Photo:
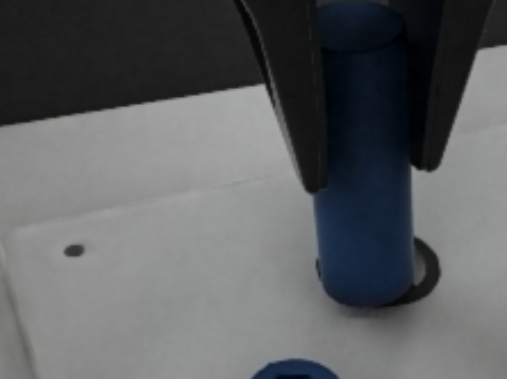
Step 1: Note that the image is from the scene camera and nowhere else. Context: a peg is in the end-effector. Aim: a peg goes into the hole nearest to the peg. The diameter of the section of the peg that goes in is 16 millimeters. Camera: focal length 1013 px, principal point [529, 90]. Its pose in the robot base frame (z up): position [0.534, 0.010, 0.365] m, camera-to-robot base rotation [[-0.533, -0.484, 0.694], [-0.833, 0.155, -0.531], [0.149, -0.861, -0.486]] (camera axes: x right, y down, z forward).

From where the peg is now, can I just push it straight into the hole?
No. Swing the peg's top 7 degrees right and 3 degrees to the far side, pivoting on its lower end. Move the peg 1.5 mm right and 5.7 mm to the far side. Then guide it straight in.

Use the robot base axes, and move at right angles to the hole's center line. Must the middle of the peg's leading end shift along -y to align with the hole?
yes

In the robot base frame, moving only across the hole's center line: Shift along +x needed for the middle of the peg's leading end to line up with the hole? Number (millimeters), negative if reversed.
+4.3

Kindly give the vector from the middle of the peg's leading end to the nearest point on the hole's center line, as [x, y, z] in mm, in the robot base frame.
[4.3, -4.1, 0.0]

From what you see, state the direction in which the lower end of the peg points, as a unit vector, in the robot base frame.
[-0.01, -0.13, -0.99]

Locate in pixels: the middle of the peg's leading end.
[368, 276]

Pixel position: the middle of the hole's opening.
[378, 265]

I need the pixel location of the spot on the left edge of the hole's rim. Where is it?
[329, 261]

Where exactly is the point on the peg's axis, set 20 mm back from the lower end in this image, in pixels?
[361, 185]

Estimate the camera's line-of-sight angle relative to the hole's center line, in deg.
50

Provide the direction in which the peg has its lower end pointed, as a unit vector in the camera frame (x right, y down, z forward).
[-0.03, 0.84, 0.54]

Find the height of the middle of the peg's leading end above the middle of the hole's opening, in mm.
2.0

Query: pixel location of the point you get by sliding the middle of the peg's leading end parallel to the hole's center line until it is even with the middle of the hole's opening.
[367, 285]

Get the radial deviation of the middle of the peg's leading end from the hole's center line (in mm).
5.9
